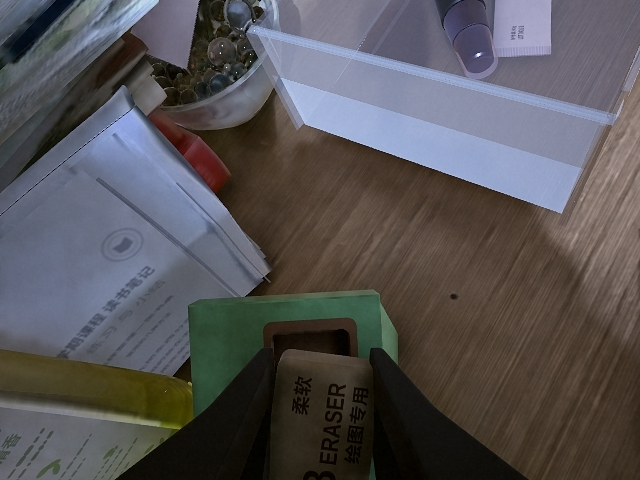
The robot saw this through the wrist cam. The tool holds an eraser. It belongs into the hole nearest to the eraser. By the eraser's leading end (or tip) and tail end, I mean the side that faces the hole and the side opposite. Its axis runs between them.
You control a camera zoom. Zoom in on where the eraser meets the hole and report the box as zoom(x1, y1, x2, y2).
zoom(190, 230, 440, 480)
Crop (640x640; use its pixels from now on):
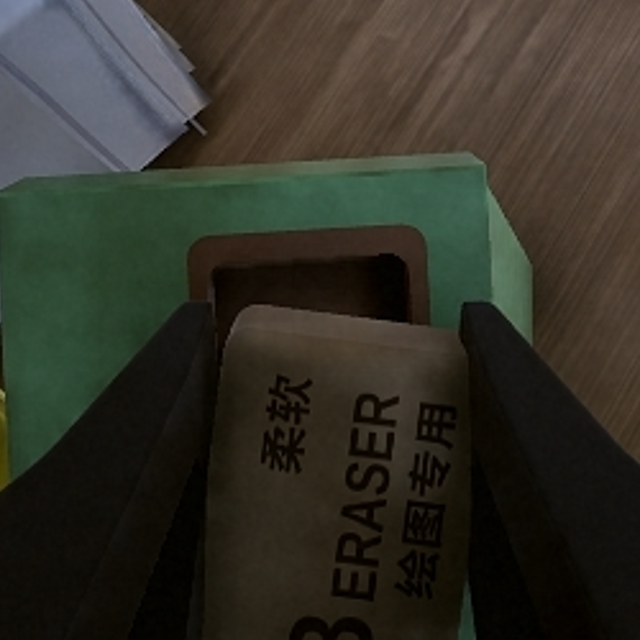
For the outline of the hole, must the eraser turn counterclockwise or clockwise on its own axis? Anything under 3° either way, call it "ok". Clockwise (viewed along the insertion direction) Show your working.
Across its leading end, its midline runs from (214, 486) to (453, 518)
Matched to the hole, that would run from (213, 509) to (454, 496)
So it's rolled about 10° clockwise
So: Counterclockwise
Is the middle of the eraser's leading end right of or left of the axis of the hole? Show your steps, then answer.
Leading end at (333, 502), hole at (316, 414)
Gap along the axis ≈ 28.5 mm
Pushed straight in, it lands at (329, 411)
Its miss has a component of 13.2 px right
Scale that way ≈ 7.85 px/mm
Offset = 13.2 / 7.85 = 1.7 mm
So: Right
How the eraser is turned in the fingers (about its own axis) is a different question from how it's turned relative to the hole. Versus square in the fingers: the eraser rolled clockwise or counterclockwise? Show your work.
Across its leading end, its midline runs from (214, 486) to (453, 518)
Square in the fingers, that would run from (213, 503) to (454, 502)
So it's rolled about 8° clockwise
So: Clockwise
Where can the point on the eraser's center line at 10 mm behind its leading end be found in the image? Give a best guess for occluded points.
(333, 542)
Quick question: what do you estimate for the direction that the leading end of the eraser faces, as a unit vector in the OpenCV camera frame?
[0.01, 0.04, 1.00]
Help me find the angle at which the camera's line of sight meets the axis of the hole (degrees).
18°
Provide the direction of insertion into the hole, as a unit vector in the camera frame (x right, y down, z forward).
[-0.02, 0.01, 1.00]
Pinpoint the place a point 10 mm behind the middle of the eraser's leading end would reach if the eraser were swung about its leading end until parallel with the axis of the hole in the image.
(336, 545)
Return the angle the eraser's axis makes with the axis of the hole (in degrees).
2°
